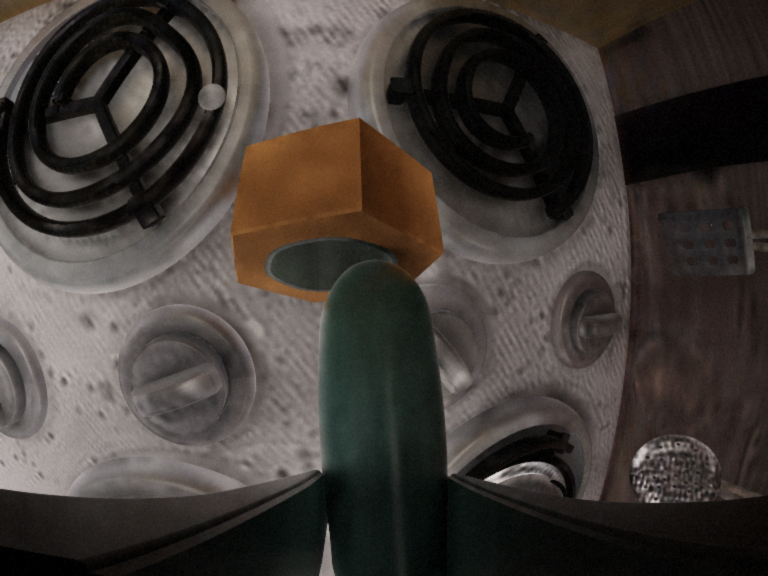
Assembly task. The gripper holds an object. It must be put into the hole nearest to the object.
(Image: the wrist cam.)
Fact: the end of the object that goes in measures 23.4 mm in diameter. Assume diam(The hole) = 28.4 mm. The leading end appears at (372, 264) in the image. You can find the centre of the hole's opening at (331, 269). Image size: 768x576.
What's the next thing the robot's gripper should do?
Tilt the object's rear end 4 deg away from the viewer, pivoting on its leading end. Move the object 9.3 mm to the left and 3.7 mm away from the viewer. Then push it straight in.
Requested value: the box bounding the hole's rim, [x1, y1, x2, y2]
[270, 240, 392, 290]
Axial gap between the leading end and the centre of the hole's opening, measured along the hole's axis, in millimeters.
0.7 mm
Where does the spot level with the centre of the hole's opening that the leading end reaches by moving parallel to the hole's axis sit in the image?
(372, 261)
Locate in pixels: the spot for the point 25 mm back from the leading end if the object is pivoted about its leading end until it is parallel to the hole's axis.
(379, 379)
